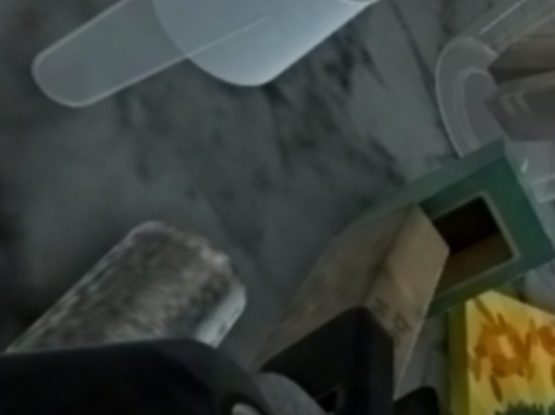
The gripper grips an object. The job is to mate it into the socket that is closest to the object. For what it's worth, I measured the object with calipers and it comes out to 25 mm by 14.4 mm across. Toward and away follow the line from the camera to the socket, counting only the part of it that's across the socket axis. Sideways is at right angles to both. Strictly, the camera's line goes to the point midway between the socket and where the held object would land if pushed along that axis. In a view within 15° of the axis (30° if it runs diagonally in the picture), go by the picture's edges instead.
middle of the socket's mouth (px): (447, 251)
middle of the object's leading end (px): (389, 243)
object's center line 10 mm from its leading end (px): (375, 270)
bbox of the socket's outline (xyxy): [381, 194, 515, 305]
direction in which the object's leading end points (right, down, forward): [0.27, -0.57, 0.78]
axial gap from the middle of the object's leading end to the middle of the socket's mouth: 8.6 mm
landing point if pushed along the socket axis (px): (396, 233)
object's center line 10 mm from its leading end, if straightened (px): (381, 256)
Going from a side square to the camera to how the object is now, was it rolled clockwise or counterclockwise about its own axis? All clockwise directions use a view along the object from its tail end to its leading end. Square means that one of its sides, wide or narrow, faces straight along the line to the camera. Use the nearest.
clockwise
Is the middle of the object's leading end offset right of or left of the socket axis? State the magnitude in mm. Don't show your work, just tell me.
13.1 mm left
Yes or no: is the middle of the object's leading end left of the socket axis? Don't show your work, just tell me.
yes
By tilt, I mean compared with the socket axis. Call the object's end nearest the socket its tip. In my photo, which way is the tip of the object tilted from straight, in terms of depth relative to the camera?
Toward the camera
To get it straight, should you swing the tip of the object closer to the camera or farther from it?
farther
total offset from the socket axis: 13.2 mm
